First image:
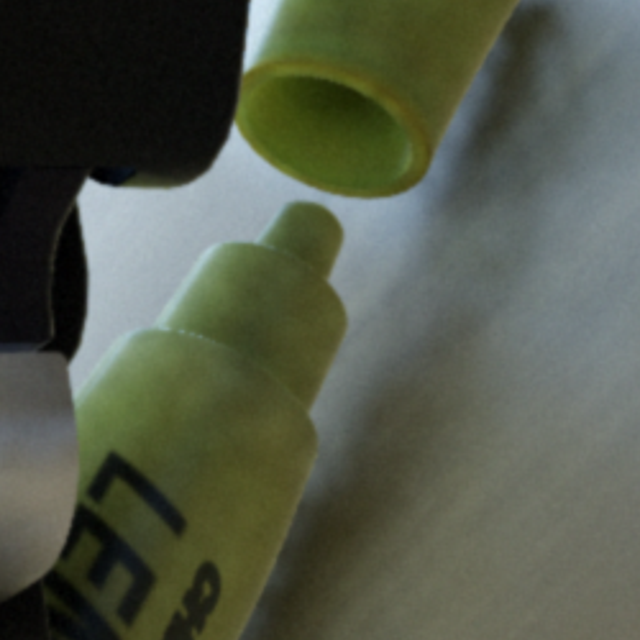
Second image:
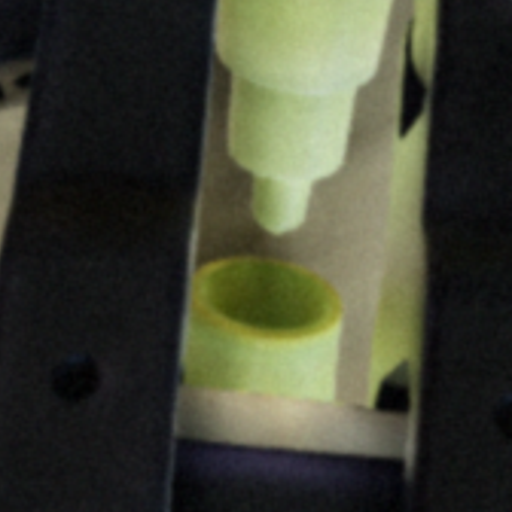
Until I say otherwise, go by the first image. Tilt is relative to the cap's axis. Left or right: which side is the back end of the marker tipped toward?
Left
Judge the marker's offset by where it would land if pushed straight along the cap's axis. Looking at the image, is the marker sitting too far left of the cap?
No
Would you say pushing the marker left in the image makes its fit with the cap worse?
No
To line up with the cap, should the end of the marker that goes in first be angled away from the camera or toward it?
toward
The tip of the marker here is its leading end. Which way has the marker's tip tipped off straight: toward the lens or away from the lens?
Away from the lens, by 3°.
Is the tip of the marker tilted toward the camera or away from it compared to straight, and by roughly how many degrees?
Away from the camera, 3°
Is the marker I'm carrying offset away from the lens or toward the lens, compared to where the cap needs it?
It's offset away from the lens.
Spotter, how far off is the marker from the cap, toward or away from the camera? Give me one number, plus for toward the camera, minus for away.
-1 mm
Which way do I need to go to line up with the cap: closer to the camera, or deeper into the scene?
Closer to the camera.
